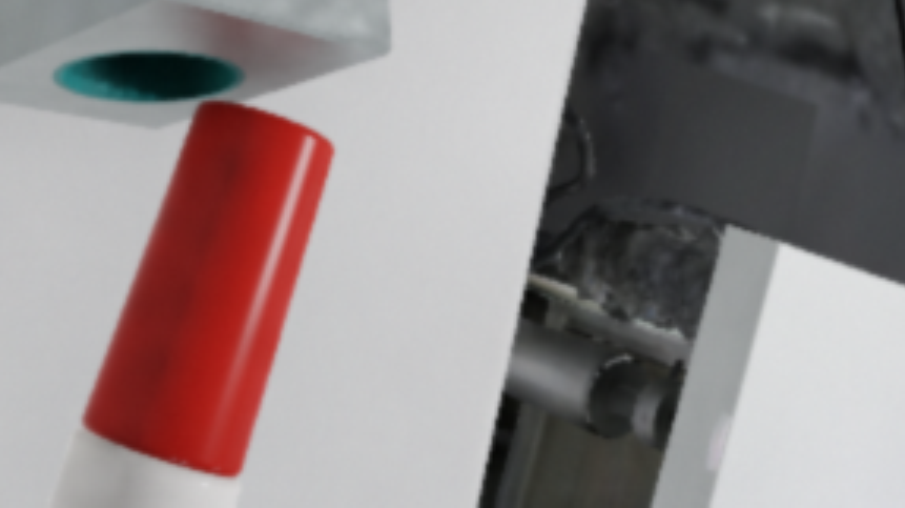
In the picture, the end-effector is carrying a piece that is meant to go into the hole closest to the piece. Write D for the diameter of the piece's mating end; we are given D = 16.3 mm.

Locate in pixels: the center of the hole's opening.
[149, 78]

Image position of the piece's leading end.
[267, 123]

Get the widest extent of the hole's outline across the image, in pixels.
176

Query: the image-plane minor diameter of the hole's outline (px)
48

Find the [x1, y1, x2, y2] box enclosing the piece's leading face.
[198, 97, 336, 148]

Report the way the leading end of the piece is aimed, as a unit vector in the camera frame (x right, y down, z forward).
[0.30, -0.92, 0.23]

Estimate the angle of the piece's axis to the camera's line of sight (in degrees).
80

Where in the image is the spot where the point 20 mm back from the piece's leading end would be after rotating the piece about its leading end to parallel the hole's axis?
[272, 314]

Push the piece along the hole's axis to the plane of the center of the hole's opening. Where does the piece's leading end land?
[266, 75]

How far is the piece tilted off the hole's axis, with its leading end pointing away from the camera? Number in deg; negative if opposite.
-4

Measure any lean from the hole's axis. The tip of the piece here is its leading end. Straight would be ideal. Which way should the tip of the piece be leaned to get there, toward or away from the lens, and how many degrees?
Away from the lens, 4°

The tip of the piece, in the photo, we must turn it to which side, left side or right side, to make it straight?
left

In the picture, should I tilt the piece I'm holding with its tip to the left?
Yes
